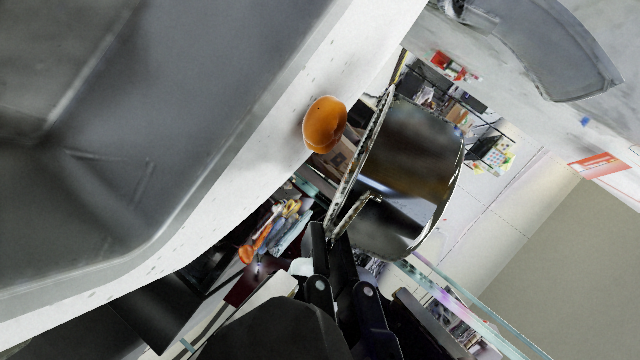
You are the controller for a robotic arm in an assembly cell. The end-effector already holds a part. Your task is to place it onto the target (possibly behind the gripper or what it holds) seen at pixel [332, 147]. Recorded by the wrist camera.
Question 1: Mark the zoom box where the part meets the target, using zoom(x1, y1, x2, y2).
zoom(220, 20, 480, 280)
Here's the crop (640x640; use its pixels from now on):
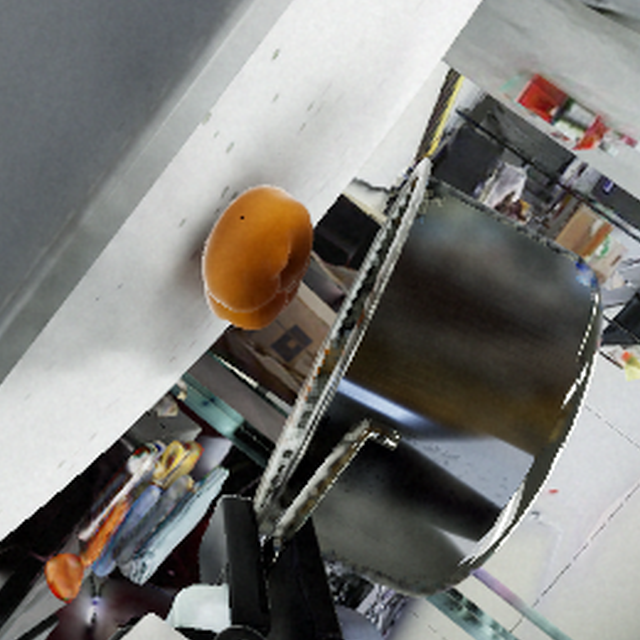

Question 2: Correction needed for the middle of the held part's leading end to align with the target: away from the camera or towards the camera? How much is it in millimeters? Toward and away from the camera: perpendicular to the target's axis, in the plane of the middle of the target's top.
Hard to tell from this view: somewhere between 14.0 mm towards and 6.0 mm away. I'd look again from closer, or from another side.

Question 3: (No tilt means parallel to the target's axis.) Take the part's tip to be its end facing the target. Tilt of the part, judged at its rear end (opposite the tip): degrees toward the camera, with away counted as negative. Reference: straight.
-7°

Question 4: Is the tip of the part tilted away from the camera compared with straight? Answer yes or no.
no

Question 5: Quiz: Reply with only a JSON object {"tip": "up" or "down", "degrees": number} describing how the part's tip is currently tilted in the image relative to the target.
{"tip": "down", "degrees": 13}

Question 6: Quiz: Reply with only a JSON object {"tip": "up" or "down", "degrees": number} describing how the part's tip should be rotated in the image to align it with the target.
{"tip": "up", "degrees": 13}

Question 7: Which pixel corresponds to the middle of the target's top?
(275, 313)

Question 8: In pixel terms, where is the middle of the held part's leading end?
(327, 353)

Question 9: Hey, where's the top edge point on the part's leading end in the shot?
(418, 162)

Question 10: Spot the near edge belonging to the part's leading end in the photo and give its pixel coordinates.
(342, 354)

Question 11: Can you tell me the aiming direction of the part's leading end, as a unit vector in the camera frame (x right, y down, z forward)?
[-0.90, -0.43, 0.03]

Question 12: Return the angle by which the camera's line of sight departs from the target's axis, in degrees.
80 deg

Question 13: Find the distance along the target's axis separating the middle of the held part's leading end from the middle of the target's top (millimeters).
19.8 mm

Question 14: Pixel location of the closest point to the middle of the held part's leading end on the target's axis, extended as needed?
(325, 352)

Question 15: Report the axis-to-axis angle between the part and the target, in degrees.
15 deg
